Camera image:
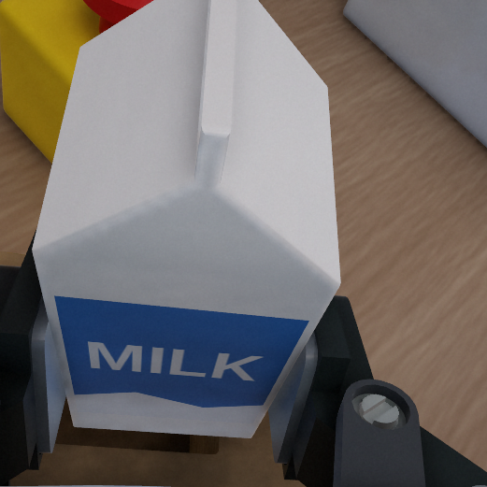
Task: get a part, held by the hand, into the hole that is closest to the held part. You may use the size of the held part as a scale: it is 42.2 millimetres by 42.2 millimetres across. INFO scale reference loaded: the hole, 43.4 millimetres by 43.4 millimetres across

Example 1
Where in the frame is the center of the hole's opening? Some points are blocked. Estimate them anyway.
(140, 369)
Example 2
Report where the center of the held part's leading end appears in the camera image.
(171, 353)
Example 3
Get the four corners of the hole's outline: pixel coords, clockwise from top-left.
(67, 288), (220, 309), (218, 455), (42, 442)
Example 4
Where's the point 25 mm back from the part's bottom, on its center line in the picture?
(178, 305)
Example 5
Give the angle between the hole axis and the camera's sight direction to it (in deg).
25 deg
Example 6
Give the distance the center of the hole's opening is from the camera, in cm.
16.8 cm
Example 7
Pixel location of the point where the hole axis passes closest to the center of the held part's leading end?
(148, 349)
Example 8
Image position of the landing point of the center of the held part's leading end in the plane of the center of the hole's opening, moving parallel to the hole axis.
(163, 372)
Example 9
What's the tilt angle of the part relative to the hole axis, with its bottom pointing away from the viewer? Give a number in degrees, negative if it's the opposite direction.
3
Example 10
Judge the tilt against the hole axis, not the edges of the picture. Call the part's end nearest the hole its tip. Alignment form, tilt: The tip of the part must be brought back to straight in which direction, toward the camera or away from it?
The tip must be brought back 3° toward the camera.
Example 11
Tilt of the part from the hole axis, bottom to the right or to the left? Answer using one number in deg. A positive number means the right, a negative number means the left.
7
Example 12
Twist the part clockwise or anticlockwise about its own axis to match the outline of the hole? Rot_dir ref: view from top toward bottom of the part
anticlockwise
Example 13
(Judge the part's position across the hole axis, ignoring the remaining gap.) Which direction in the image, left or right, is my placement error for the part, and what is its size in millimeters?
Right, 6 mm
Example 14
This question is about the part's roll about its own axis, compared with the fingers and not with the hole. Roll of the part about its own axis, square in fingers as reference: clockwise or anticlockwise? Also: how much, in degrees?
clockwise, 1 deg
